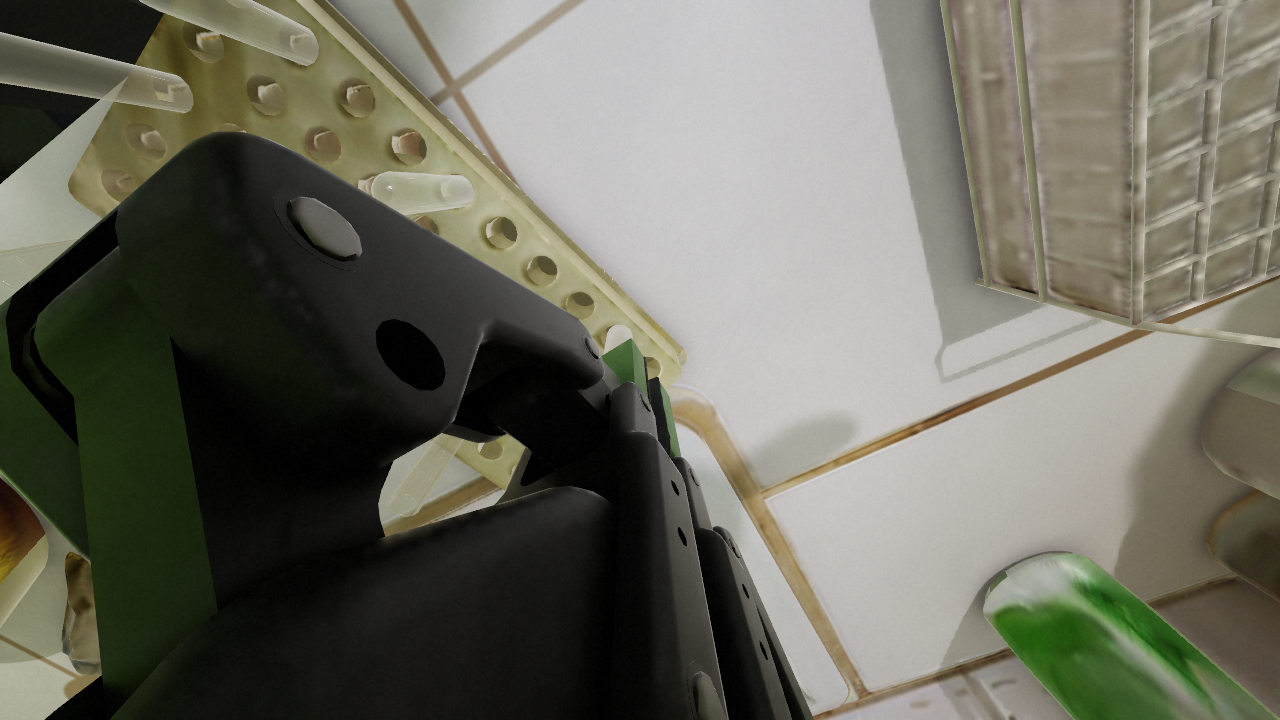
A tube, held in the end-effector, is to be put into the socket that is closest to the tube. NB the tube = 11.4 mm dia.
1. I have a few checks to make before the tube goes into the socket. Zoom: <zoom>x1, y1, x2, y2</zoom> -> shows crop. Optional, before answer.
<zoom>570, 300, 670, 400</zoom>
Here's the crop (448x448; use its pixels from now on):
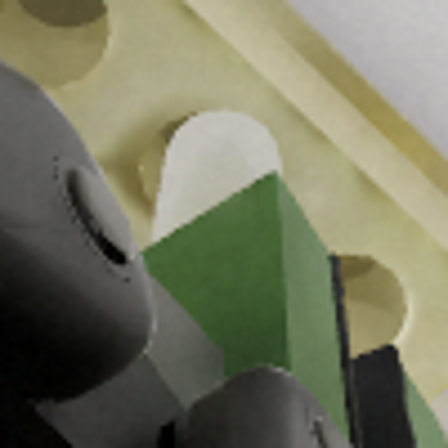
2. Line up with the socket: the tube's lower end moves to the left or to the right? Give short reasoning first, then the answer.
Leading end at [223, 163], socket at [202, 172]
Gap along the axis ≈ 1.4 mm
Pushed straight in, it lands at [223, 158]
Its miss has a component of 19.8 px to the right
Scale that way ≈ 10.09 px/mm
Offset = 19.8 / 10.09 = 2.0 mm
Answer: left
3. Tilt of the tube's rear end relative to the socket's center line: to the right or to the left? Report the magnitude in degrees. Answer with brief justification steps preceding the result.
Leading end at [223, 163]
10 mm back along its center line: [219, 199]
If it were straight, that would be at [222, 200]
The difference has a component of 2.3 px to the left
At about 10.72 px/mm, that's 2.3 / 10.72 = 0.2 mm
Its rear end leans asin(0.2 / 10) = 1° that way, so its leading end points to the right
Answer: 1° left
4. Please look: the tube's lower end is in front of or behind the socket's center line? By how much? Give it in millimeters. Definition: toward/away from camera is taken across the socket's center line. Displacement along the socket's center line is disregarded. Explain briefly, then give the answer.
Leading end at [223, 163], socket at [202, 172]
Gap along the axis ≈ 1.4 mm
Pushed straight in, it lands at [223, 158]
Its miss has a component of 15.3 px toward the viewer
Scale that way ≈ 9.47 px/mm
Offset = 15.3 / 9.47 = 1.6 mm
Answer: 1.6 mm in front
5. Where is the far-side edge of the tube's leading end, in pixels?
[220, 217]
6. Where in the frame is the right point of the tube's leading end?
[280, 166]
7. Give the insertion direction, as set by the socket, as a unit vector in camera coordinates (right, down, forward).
[-0.04, -0.40, 0.92]
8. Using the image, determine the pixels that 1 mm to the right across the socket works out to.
10.1
